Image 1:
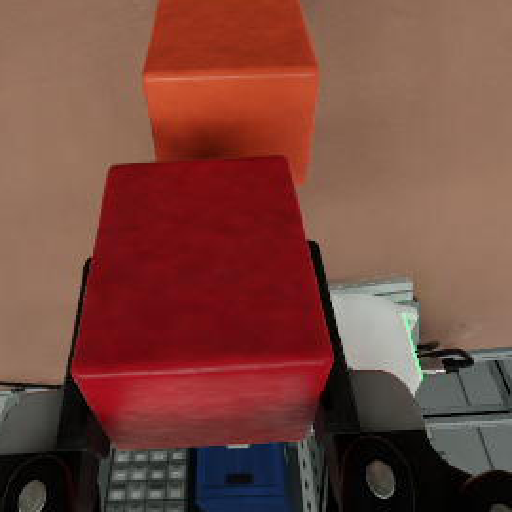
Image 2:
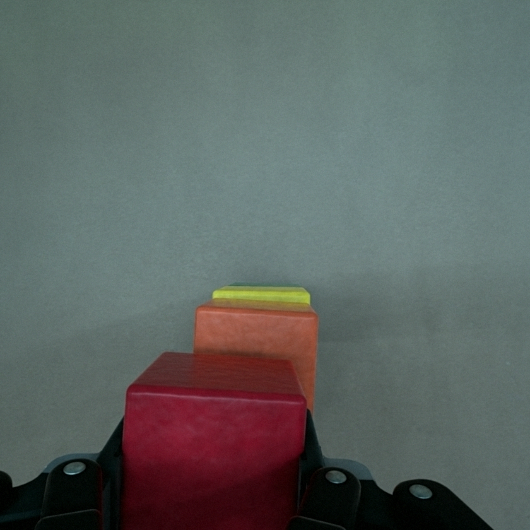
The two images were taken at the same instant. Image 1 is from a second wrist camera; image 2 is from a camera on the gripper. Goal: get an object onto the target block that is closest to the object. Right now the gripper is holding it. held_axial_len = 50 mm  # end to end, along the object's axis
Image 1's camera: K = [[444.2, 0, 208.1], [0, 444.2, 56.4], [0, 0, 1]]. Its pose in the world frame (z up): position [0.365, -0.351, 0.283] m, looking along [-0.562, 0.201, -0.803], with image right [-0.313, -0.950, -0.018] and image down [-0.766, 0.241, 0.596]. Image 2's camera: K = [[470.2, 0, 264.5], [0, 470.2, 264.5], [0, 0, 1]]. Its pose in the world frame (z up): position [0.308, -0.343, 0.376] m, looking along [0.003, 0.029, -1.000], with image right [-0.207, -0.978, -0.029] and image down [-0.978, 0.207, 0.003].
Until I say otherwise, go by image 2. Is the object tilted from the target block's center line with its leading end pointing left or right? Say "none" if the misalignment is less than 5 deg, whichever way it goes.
none
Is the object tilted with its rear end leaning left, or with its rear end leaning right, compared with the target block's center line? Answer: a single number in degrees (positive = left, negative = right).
-2.9
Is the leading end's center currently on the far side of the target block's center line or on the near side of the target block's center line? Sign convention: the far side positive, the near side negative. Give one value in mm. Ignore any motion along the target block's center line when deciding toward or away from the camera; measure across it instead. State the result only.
16.3
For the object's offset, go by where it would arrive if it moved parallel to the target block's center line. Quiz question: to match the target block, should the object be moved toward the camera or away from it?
Toward it
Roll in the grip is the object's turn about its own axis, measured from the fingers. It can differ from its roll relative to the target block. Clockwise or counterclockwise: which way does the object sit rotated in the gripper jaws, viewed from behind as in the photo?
Clockwise
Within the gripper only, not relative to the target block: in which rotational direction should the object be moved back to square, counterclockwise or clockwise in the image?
Counterclockwise
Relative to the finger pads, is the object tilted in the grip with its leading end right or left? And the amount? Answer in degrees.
0.3 deg left
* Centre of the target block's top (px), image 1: (231, 138)
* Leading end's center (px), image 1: (202, 210)
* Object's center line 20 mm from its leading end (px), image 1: (204, 276)
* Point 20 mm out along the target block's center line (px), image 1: (233, 192)
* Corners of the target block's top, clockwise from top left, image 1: (140, 76), (321, 71), (306, 187), (161, 190)
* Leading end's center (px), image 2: (222, 420)
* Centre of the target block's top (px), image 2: (253, 373)
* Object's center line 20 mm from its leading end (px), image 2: (218, 441)
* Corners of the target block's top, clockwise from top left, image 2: (195, 306), (319, 314), (311, 440), (188, 431)
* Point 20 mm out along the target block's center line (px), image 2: (250, 386)
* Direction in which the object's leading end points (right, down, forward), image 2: [-0.02, -0.01, 1.00]
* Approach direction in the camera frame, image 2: [0.03, 0.00, 1.00]
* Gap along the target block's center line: 15.4 mm
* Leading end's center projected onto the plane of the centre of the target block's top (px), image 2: (227, 407)
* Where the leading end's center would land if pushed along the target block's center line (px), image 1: (203, 169)
